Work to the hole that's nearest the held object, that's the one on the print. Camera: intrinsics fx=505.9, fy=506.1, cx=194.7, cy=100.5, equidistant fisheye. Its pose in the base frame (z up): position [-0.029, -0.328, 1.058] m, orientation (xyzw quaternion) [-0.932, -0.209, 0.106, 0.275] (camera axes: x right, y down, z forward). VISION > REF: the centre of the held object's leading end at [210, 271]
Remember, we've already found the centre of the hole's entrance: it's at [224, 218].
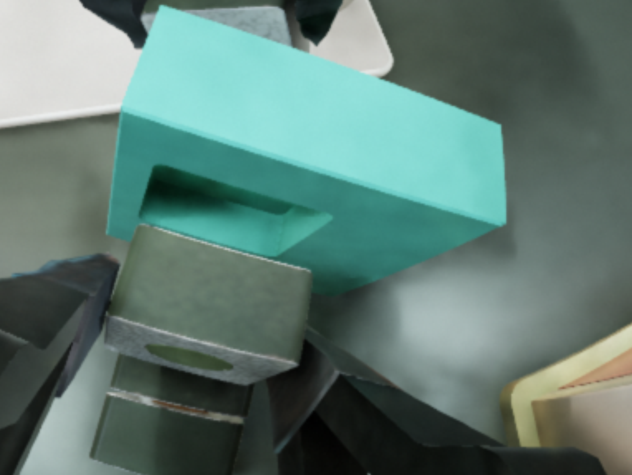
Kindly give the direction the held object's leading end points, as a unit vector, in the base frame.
[-0.24, 0.96, -0.12]
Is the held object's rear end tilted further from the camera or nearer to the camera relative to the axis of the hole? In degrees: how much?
7° nearer
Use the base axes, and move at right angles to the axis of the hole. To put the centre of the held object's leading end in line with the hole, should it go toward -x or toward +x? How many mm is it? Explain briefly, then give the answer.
Move to the right ≈ 0.4 mm, along [0.97, 0.22, -0.11]
Move further from the camera ≈ 0.0 mm, along [-0.11, -0.02, -0.99]
x: 0.4 × 0.97 + 0.0 × -0.11 = 0.4 mm
Answer: 0.4 mm +x
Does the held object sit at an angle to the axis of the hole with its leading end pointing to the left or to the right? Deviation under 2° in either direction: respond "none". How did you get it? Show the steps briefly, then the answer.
Leading end at [210, 271]
20 mm back along its center line: [189, 353]
If it were straight, that would be at [188, 355]
The difference has a component of 0.6 px to the right
At about 4.66 px/mm, that's 0.6 / 4.66 = 0.1 mm
Its rear end leans asin(0.1 / 20) = 0° that way
Answer: none
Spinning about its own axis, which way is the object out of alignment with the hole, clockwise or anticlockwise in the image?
It's out anticlockwise.
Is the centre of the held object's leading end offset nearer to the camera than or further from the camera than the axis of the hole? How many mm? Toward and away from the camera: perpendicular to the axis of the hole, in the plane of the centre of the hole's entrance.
0.0 mm
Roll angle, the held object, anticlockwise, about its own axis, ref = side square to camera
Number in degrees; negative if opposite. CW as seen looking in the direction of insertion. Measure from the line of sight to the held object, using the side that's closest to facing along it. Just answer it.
-7
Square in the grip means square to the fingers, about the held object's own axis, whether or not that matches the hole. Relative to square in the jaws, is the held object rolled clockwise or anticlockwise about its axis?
Anticlockwise
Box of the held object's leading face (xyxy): [127, 215, 316, 310]
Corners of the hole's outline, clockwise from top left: [154, 161], [337, 215], [274, 258], [137, 218]
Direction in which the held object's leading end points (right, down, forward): [0.23, -0.74, 0.63]
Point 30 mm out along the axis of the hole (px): [194, 341]
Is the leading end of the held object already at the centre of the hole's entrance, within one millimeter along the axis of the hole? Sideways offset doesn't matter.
No
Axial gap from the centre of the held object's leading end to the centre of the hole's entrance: 13.3 mm
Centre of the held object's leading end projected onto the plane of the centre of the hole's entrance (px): [223, 218]
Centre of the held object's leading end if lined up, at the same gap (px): [211, 271]
